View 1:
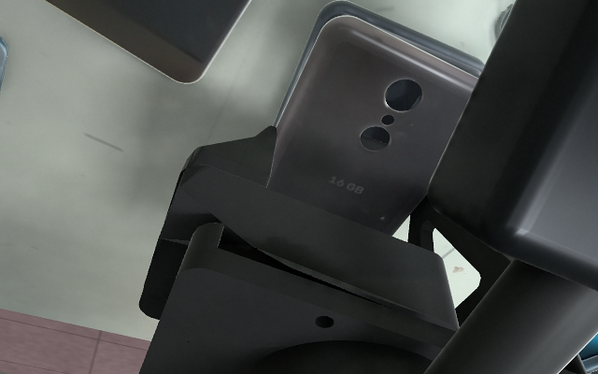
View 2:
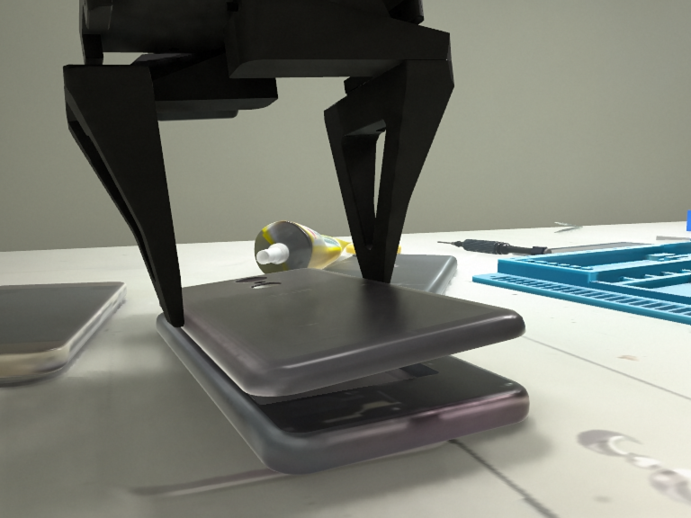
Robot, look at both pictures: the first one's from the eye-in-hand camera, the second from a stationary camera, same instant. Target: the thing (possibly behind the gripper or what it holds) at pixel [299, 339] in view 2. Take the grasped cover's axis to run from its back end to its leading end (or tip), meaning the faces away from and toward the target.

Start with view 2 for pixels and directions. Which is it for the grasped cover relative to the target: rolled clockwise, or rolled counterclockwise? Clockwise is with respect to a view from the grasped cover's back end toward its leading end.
Clockwise
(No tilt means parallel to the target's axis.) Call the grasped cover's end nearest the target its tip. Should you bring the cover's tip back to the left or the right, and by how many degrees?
The left, 5°
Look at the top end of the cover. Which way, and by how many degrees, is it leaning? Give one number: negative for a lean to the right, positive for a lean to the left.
+5°
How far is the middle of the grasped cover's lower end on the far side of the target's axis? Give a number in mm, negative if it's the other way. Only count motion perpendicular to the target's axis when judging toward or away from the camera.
-0.8
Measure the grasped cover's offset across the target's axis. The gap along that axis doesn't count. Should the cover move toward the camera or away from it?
away
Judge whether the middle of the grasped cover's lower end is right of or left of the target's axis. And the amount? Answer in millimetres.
Left, 0.2 mm
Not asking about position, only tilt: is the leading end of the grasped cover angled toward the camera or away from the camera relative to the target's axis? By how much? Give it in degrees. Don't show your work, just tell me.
0°
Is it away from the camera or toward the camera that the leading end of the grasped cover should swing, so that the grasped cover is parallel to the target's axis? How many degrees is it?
0°
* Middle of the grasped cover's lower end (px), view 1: (334, 191)
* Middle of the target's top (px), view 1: (335, 176)
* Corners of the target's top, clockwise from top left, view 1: (327, 2), (500, 72), (340, 277), (224, 247)
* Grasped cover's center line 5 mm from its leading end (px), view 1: (333, 198)
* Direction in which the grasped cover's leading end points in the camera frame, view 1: [0.10, -0.64, 0.76]
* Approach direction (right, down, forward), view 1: [0.04, -0.69, 0.72]
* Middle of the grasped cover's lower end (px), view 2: (298, 313)
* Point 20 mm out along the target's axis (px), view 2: (298, 279)
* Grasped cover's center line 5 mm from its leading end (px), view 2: (296, 298)
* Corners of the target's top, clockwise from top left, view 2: (154, 310), (309, 295), (541, 388), (275, 446)
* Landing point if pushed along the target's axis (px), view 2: (298, 340)
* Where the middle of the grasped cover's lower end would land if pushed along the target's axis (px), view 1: (334, 177)
